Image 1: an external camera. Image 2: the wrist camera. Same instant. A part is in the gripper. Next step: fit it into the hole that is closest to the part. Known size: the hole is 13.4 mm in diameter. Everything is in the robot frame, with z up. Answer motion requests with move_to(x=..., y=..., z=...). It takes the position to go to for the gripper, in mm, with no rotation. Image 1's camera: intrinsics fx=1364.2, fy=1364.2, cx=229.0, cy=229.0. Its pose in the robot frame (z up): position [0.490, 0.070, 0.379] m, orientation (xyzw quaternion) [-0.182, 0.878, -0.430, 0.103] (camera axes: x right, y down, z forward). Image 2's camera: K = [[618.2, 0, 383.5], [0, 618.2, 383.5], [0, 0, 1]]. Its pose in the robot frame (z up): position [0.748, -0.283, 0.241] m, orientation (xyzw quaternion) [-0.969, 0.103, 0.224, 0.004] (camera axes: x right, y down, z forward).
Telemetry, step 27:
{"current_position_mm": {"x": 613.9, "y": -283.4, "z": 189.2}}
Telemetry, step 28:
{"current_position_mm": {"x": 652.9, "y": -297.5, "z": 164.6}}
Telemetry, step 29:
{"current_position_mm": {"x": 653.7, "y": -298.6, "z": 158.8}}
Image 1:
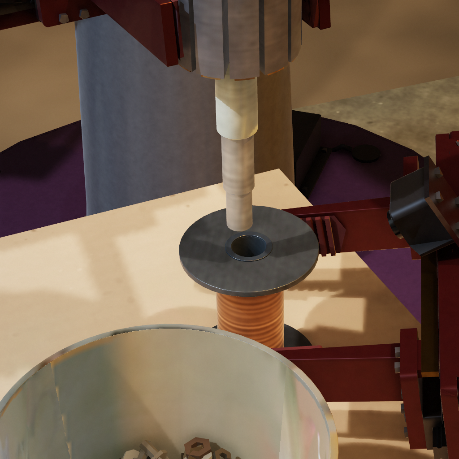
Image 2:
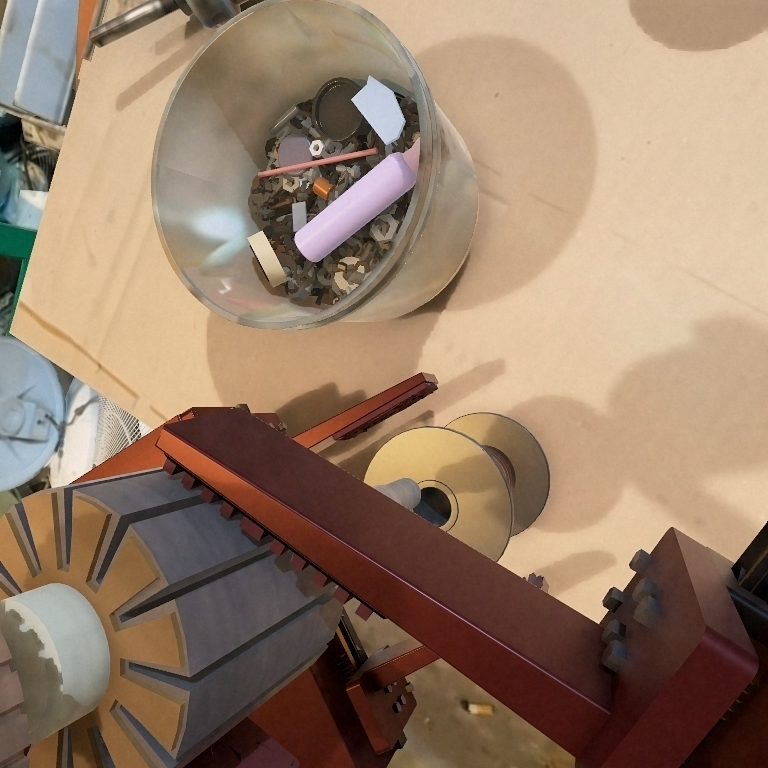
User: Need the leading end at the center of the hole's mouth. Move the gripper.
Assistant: move_to(x=653.8, y=-306.9, z=142.7)

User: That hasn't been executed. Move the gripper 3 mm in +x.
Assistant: move_to(x=656.7, y=-298.6, z=158.8)

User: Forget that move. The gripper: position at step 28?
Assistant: {"x": 652.9, "y": -297.5, "z": 164.6}

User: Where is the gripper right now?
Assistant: {"x": 653.7, "y": -298.6, "z": 158.8}
